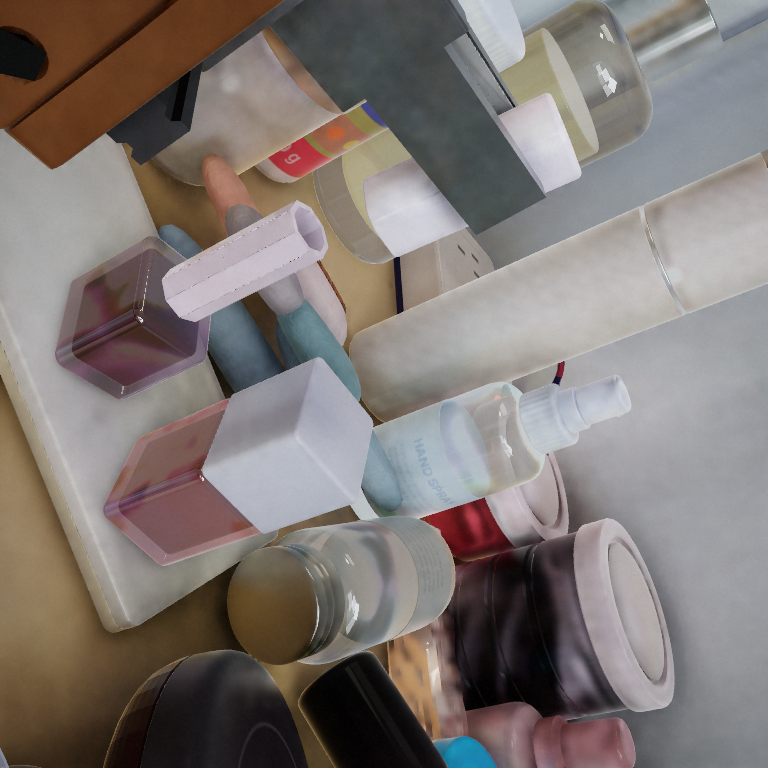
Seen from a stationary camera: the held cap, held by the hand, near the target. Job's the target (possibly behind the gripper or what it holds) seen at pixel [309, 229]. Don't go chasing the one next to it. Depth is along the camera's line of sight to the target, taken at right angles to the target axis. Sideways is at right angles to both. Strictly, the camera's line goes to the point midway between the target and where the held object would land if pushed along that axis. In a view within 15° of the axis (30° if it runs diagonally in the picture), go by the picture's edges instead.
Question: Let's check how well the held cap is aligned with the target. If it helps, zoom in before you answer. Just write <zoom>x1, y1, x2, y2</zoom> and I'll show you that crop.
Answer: <zoom>170, 0, 570, 400</zoom>
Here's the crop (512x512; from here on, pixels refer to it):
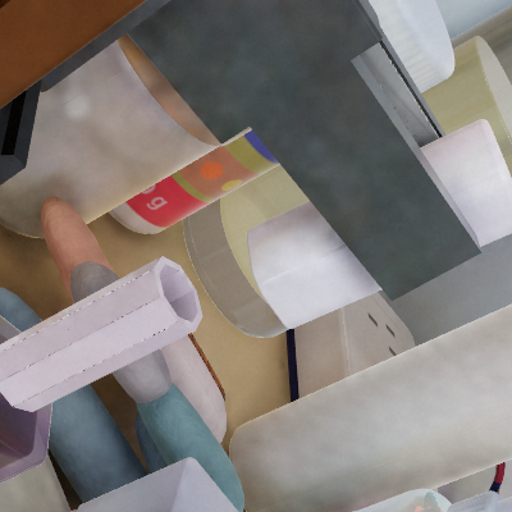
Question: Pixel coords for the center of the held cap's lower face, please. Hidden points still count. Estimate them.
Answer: (269, 279)
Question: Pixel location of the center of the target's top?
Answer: (178, 293)
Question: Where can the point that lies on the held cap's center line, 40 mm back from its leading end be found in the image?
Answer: (487, 180)
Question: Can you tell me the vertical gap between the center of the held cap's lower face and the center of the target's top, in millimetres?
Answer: 16 mm
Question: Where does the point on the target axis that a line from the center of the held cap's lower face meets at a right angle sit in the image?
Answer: (254, 253)
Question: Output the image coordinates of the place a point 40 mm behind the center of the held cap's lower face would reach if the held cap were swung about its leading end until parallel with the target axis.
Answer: (479, 172)
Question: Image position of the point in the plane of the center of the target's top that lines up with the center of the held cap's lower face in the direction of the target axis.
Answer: (193, 318)
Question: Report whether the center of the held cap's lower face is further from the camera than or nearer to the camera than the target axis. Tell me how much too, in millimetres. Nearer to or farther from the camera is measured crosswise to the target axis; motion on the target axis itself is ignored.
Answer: Further, 1 mm
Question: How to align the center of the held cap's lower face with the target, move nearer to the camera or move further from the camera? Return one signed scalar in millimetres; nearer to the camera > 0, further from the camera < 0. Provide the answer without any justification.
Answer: 1
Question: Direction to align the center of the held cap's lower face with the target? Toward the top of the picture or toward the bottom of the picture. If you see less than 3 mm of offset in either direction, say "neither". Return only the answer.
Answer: Up
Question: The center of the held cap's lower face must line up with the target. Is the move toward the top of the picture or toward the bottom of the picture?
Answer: Up
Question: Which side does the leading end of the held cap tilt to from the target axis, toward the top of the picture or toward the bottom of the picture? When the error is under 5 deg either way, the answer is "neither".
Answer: neither
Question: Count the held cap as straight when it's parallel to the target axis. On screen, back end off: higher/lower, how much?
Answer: Lower, 3°
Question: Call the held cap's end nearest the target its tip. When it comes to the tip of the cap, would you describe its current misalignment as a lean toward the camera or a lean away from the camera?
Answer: Toward
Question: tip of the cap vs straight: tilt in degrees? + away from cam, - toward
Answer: -7°
